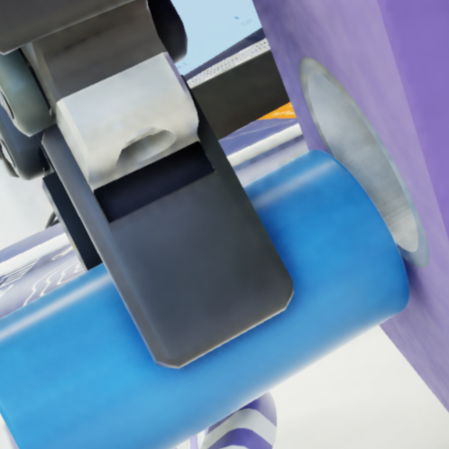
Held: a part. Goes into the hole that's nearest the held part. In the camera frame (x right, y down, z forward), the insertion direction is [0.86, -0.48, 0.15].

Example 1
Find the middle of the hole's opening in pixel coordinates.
[361, 162]
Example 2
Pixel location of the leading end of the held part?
[356, 228]
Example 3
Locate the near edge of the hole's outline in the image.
[380, 148]
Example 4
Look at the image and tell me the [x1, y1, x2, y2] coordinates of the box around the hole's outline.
[308, 73, 418, 251]
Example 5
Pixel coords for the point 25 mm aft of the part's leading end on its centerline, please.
[221, 307]
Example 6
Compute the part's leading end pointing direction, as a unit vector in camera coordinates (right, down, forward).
[0.85, -0.45, 0.26]
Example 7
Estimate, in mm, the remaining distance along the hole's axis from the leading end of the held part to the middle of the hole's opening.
3 mm
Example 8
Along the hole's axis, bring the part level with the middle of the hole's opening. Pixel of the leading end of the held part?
[370, 220]
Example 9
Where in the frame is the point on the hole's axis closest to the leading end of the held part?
[346, 171]
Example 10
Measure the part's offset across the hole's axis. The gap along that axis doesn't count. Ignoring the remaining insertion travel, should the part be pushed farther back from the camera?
No.
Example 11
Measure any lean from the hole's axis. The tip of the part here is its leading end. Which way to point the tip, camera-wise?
Toward the camera.
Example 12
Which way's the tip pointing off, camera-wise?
Away from the camera.
